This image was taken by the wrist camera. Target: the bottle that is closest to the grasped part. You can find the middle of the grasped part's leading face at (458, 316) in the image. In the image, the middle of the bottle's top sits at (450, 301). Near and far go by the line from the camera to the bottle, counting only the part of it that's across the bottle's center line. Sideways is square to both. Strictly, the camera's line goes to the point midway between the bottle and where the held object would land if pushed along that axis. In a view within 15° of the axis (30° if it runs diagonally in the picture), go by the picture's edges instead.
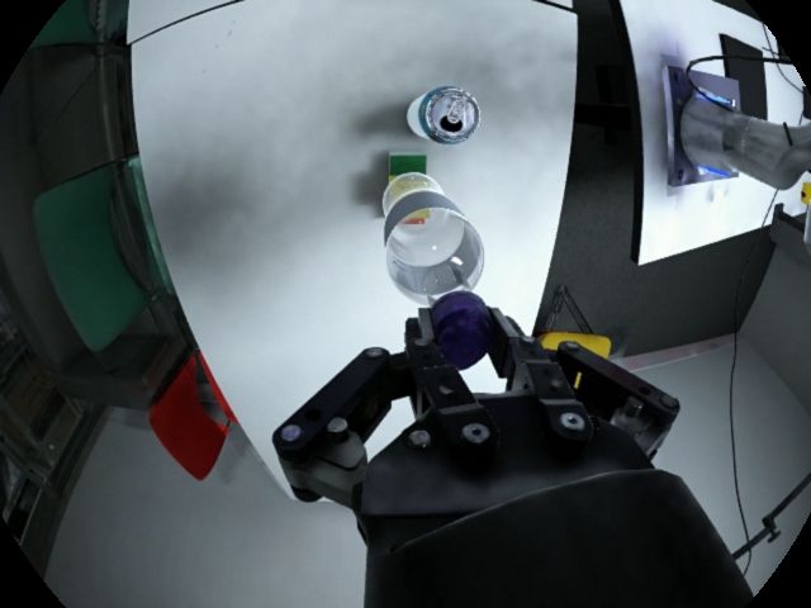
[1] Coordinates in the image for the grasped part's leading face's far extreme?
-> (465, 338)

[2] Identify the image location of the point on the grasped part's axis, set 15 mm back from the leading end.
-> (462, 334)

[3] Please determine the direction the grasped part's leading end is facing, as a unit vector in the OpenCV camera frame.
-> [-0.01, -0.55, 0.84]

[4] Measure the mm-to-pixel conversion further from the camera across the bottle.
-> 1.4

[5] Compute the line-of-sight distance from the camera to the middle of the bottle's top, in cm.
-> 17.9 cm

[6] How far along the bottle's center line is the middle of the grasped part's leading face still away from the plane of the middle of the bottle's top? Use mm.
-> 15.3 mm

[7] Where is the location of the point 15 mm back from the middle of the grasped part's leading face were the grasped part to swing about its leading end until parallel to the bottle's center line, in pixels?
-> (464, 334)

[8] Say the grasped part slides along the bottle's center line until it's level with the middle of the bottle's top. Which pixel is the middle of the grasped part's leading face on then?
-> (452, 300)

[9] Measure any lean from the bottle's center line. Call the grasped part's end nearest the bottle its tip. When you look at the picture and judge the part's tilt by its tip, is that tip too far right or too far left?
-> The tip is too far right.

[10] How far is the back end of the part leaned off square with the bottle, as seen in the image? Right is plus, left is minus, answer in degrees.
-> -3°

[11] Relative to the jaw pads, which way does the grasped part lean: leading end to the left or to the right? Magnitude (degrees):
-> 0°
